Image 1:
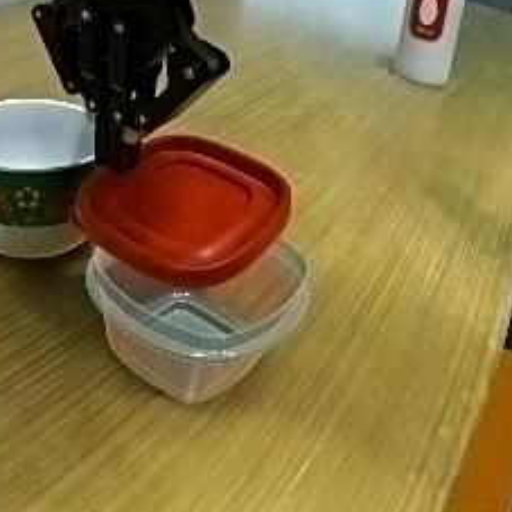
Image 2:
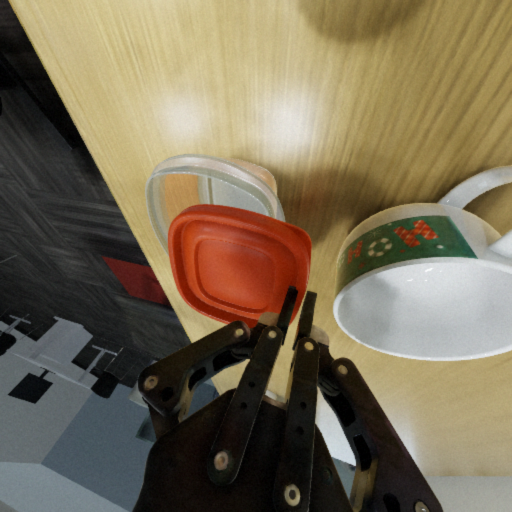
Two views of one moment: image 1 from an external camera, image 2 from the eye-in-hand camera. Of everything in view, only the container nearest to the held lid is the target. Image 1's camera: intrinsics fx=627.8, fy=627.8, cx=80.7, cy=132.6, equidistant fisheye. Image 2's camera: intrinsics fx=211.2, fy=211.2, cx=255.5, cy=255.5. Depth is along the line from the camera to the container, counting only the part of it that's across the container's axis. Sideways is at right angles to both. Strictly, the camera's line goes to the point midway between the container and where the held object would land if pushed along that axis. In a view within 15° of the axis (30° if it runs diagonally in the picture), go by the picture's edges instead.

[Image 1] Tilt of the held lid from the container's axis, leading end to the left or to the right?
Right
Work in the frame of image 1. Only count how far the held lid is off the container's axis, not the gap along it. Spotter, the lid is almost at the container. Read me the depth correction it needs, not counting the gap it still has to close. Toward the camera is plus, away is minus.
+30.3 mm
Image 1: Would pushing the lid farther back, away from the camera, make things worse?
Yes
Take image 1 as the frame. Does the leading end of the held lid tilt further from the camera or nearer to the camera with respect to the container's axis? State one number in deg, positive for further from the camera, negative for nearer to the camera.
8.4
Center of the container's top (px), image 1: [204, 260]
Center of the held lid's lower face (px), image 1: [181, 209]
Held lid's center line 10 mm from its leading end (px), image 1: [181, 196]
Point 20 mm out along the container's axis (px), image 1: [209, 231]
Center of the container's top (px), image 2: [208, 239]
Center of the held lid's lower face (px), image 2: [239, 271]
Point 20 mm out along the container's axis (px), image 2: [197, 255]
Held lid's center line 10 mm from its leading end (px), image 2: [234, 279]
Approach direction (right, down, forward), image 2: [0.29, -0.67, 0.68]
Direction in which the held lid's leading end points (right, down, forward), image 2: [0.30, -0.54, 0.79]
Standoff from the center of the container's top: 12.0 mm
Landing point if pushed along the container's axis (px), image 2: [243, 262]
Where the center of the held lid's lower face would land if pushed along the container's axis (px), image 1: [179, 226]
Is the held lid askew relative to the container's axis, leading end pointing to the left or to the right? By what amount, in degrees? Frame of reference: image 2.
Right, 4.7°
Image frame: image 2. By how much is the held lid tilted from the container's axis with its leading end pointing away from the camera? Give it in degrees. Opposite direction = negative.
8.1
